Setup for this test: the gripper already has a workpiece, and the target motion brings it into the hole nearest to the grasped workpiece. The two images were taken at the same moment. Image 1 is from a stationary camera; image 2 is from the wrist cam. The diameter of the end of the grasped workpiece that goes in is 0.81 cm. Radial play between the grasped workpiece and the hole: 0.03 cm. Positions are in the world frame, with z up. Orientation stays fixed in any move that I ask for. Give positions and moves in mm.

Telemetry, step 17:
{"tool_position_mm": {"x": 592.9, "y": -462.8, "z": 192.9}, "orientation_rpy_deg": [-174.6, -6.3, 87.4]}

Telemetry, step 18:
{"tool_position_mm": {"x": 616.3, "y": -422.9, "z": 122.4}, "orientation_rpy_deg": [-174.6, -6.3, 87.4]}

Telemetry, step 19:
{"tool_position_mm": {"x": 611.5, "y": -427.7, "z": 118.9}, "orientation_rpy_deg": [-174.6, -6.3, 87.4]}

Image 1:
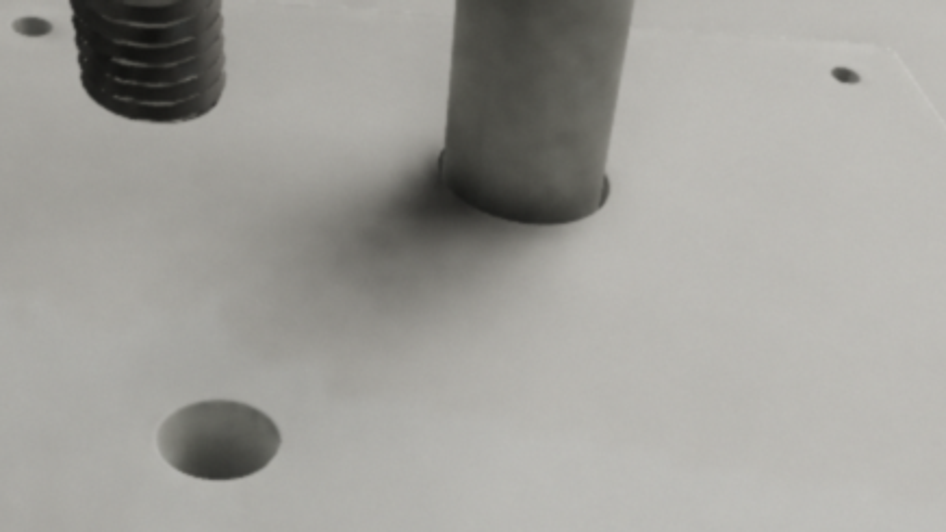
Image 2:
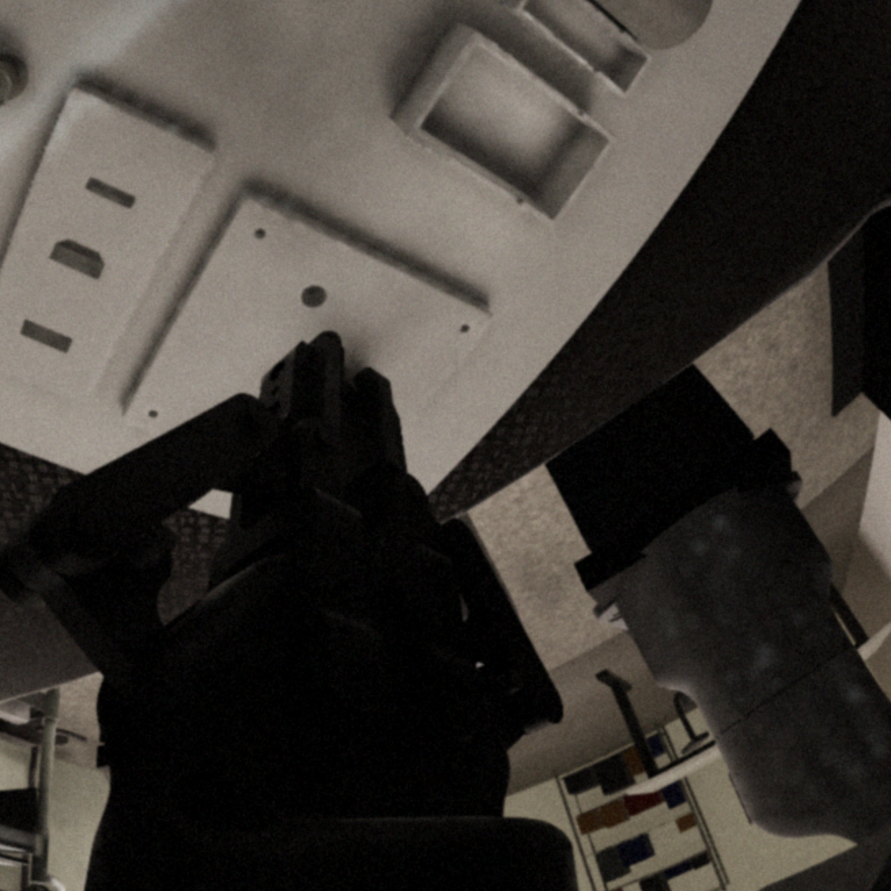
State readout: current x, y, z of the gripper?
{"x": 611.5, "y": -427.7, "z": 118.9}
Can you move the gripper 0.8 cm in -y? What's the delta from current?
{"x": 0.0, "y": -8.0, "z": 0.0}
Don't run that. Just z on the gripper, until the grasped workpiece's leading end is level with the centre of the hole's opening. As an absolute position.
{"x": 611.5, "y": -427.7, "z": 89.1}
